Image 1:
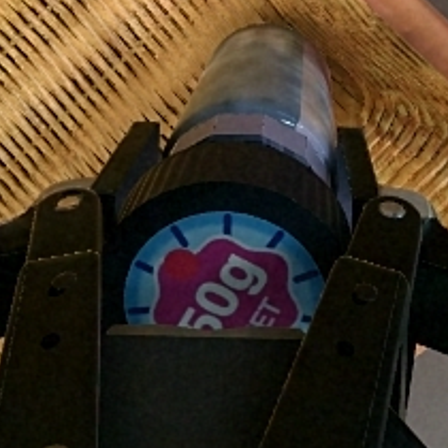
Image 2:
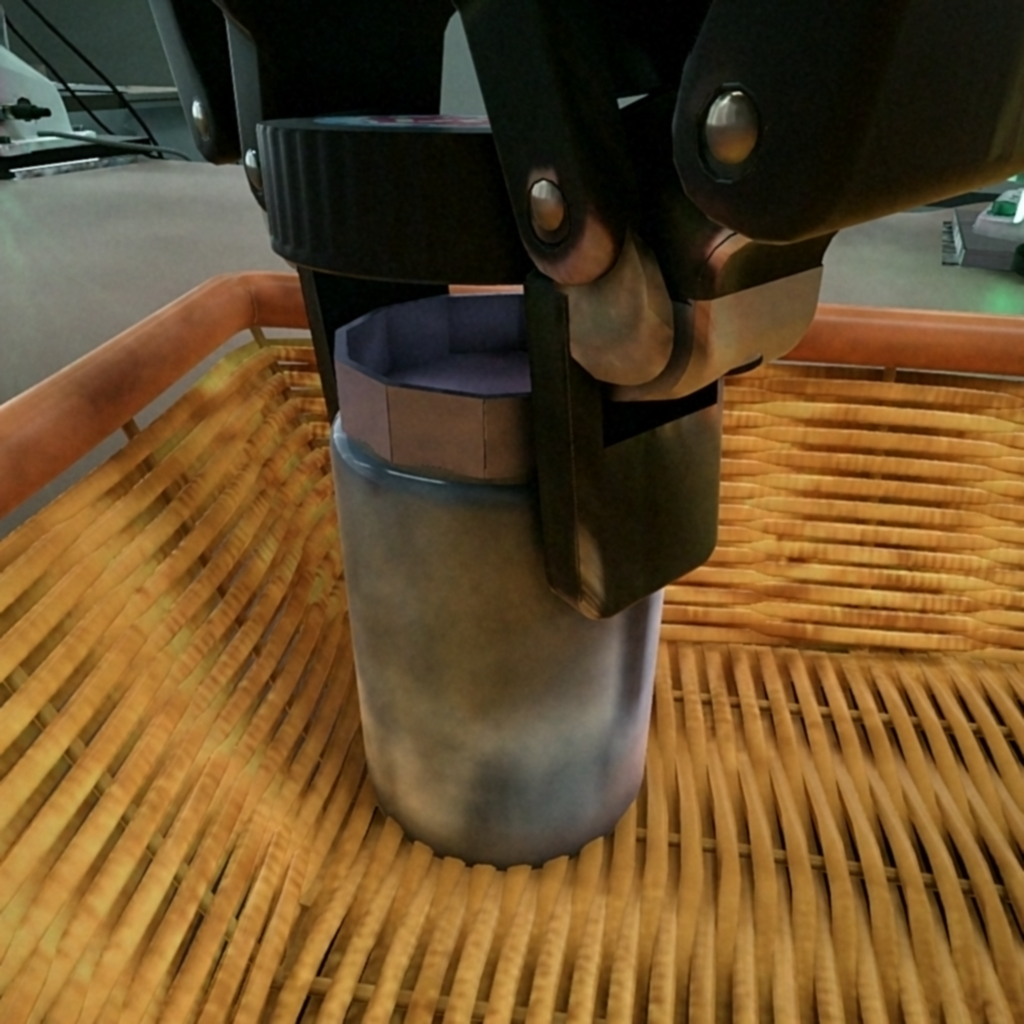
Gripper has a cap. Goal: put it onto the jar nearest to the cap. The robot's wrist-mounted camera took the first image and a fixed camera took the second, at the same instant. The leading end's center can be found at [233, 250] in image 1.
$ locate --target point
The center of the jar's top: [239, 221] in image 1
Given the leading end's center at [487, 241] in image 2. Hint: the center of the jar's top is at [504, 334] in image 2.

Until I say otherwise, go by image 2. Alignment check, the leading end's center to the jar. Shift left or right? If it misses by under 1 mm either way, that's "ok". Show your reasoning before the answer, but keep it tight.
Leading end at [487, 241], jar at [504, 334]
Gap along the axis ≈ 12.2 mm
Pushed straight on, it lands at [488, 337]
Its miss has a component of 16.6 px left
Scale that way ≈ 7.58 px/mm
Offset = 16.6 / 7.58 = 2.2 mm
Final answer: Right
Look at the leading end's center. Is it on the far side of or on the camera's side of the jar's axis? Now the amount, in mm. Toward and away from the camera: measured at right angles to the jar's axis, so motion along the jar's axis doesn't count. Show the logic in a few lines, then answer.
Image 2: leading end at [487, 241], jar at [504, 334]
Image 1: leading end at [233, 250], jar at [239, 221]
Let g be the gap along the axis, d the offset away from image 2's camera, and s the offset to the right in image 2
s ≈ -2.2 mm
In image 2 it looks 11.3 mm out along the axis: 0.95 g + 0.3 d = 11.3
In image 1 it looks -0.1 mm across the axis (right is positive): 0.9 d - 0.43 s = -0.1
Solving: g = 12.3 mm, d = -1.2 mm
Final answer: Camera's side, 1.2 mm
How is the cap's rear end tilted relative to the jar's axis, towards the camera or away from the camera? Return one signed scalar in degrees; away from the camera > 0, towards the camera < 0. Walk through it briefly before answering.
Leading end at [487, 241]
10 mm back along its center line: [486, 153]
If it were straight, that would be at [487, 154]
The difference has a component of 0.4 px away from the camera
At about 0.96 px/mm, that's 0.4 / 0.96 = 0.4 mm
Its rear end leans asin(0.4 / 10) = 2° that way, so its leading end points towards the camera
Final answer: +2
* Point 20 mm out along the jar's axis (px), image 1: [225, 290]
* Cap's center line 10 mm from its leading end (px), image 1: [227, 289]
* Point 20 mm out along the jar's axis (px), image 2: [505, 172]
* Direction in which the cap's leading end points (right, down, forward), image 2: [0.00, 0.89, 0.46]
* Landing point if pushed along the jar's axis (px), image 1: [241, 212]
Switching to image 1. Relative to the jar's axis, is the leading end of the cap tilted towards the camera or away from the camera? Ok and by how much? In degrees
Towards, 1°
